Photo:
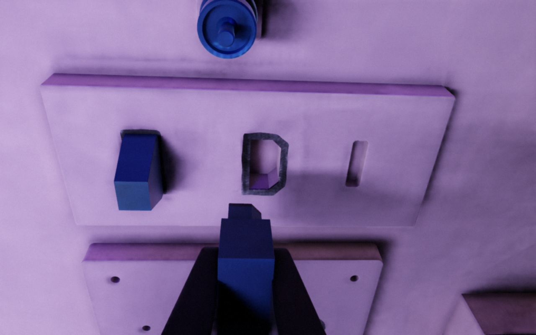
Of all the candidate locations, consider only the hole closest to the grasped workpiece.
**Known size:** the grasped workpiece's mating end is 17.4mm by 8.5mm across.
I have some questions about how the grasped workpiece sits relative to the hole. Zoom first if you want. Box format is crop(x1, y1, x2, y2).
crop(80, 85, 330, 335)
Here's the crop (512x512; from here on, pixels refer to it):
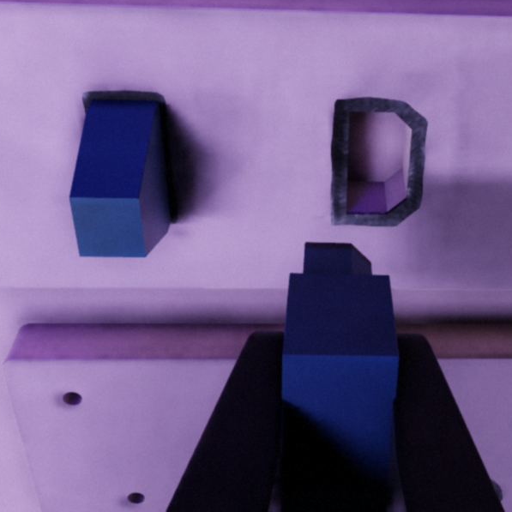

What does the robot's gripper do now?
Tilt the grasped workpiece's rear end 8.7° away from the camera, pivoting on its leading end. Shift the grasped workpiece 6.8 mm right and 5.3 mm toward the camera. Then push it straight in.

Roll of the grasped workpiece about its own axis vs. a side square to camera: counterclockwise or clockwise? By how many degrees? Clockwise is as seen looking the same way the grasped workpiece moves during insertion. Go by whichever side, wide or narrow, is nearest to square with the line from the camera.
Clockwise, 2.4°

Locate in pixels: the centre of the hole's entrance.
[378, 165]

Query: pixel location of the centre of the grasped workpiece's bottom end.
[336, 301]

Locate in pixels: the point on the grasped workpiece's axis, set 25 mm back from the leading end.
[337, 435]

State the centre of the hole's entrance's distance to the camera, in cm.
12.6 cm

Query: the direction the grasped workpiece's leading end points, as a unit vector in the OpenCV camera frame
[-0.06, -0.41, 0.91]

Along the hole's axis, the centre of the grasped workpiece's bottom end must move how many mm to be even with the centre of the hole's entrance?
24.2 mm

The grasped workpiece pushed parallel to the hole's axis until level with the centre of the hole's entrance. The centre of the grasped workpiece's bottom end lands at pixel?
[335, 196]

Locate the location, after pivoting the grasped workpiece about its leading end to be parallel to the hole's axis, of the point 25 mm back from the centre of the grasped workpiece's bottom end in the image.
[337, 461]

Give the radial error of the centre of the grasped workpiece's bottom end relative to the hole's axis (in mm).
8.7 mm
